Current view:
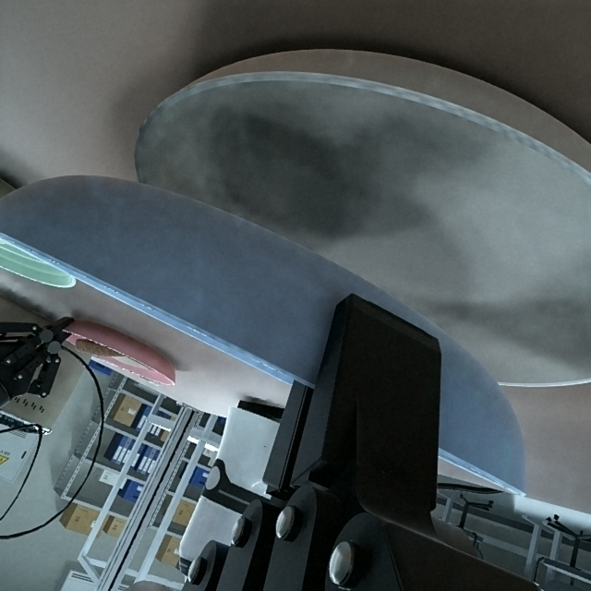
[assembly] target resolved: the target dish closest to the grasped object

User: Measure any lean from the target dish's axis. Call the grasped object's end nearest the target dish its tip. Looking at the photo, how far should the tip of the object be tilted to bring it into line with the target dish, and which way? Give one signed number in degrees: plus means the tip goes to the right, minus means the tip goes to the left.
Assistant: -3°

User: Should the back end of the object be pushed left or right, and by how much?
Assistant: Right, 3°

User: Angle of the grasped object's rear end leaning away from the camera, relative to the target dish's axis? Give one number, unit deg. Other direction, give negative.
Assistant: 10

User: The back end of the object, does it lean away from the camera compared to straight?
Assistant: Yes
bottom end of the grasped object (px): (285, 290)
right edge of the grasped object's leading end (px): (471, 379)
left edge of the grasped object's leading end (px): (108, 204)
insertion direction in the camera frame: [0.38, -0.86, 0.34]
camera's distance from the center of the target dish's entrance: 20.9 cm
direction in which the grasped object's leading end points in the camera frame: [0.44, -0.88, 0.16]
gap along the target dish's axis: 18.4 mm
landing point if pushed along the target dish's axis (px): (303, 249)
